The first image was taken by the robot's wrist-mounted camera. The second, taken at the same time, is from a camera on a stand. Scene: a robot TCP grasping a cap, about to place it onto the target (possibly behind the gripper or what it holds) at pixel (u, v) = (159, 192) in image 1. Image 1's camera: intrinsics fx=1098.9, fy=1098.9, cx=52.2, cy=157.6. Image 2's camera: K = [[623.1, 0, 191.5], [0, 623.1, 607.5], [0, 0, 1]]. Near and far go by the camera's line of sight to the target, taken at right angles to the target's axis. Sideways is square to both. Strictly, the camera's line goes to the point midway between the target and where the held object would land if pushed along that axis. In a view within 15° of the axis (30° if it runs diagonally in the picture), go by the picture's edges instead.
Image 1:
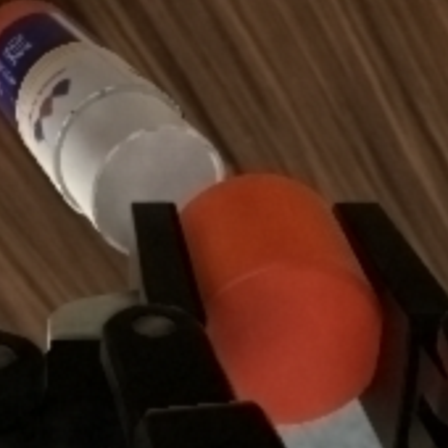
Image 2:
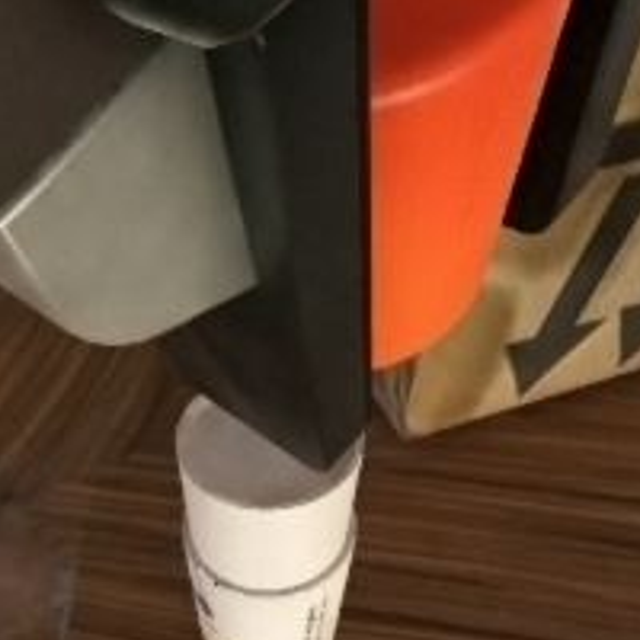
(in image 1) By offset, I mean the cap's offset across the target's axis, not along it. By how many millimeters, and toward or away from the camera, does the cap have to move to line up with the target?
7.1 mm toward the camera.

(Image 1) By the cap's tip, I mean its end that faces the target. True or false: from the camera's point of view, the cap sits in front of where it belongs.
False

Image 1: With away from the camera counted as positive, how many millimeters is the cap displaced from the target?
7.1 mm

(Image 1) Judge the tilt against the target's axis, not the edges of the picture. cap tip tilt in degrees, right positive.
13.1

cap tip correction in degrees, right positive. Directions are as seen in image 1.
-13.1

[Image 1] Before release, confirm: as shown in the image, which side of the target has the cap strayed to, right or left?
Right
